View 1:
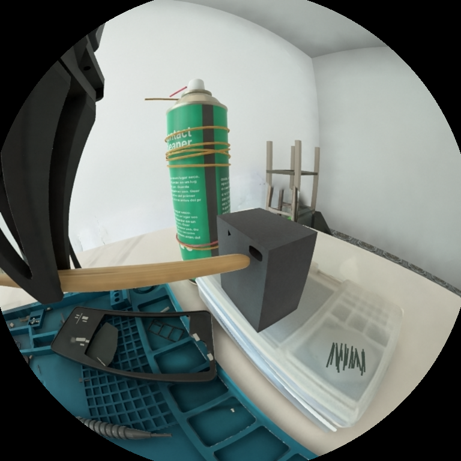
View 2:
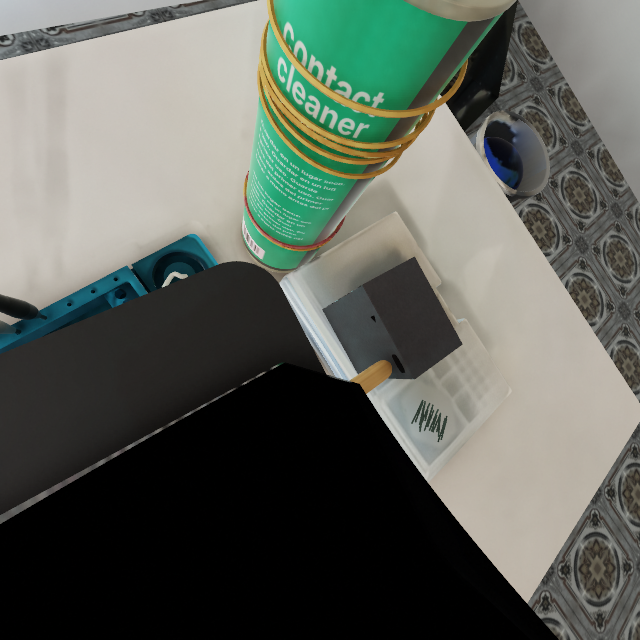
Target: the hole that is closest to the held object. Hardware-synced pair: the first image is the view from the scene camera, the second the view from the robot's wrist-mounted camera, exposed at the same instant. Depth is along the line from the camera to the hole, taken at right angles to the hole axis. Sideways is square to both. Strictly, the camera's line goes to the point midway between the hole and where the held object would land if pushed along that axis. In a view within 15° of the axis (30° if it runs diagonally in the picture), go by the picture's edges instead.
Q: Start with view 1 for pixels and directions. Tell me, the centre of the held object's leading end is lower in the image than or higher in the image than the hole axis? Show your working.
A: Leading end at (248, 259), hole at (255, 253)
Gap along the axis ≈ 3.1 mm
Pushed straight in, it lands at (253, 257)
Its miss has a component of 3.3 px toward the bottom of the picture
Scale that way ≈ 2.0 px/mm
Offset = 3.3 / 2.0 = 1.6 mm
Final answer: lower
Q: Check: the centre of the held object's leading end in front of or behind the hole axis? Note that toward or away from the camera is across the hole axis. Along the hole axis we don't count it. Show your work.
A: View 1: leading end at (248, 259), hole at (255, 253)
View 2: leading end at (389, 364), hole at (398, 363)
Let g be the gap along the axis, d the offset away from view 1's camera, and s the offset downward in view 1
s ≈ 1.7 mm
In view 1 it looks 4.2 mm out along the axis: 0.85 g + 0.52 d - 0.01 s = 4.2
In view 2 it looks -2.1 mm across the axis (down is positive): -0.93 d + 0.37 s = -2.1
Solving: g = 3.2 mm, d = 2.9 mm
Final answer: behind
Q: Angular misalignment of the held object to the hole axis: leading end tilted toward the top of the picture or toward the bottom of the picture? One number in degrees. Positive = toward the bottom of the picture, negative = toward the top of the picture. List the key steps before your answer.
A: Leading end at (248, 259)
50 mm back along its center line: (141, 274)
If it were straight, that would be at (145, 289)
The difference has a component of 15.3 px toward the top of the picture
At about 2.44 px/mm, that's 15.3 / 2.44 = 6.3 mm
Its rear end leans asin(6.3 / 50) = 7° that way, so its leading end points toward the bottom of the picture
Final answer: 7
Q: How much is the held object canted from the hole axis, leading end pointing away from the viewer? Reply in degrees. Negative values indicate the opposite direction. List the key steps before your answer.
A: If it were straight, the held object would be seen about 62° from end-on
It's seen about 58° from end-on
Its rear end leans 62 - 58 = 4° toward the viewer, so its leading end points away from the viewer
Final answer: 4
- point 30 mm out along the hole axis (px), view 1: (196, 271)
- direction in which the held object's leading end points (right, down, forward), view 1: [0.89, -0.07, 0.46]
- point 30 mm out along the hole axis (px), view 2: (354, 394)
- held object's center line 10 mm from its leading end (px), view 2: (377, 373)
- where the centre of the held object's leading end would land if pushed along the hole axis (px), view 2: (394, 361)
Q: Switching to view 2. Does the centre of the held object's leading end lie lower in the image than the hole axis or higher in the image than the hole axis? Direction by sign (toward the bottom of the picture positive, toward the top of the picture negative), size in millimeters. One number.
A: -2.1
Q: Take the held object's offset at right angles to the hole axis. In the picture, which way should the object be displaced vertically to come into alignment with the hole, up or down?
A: Down
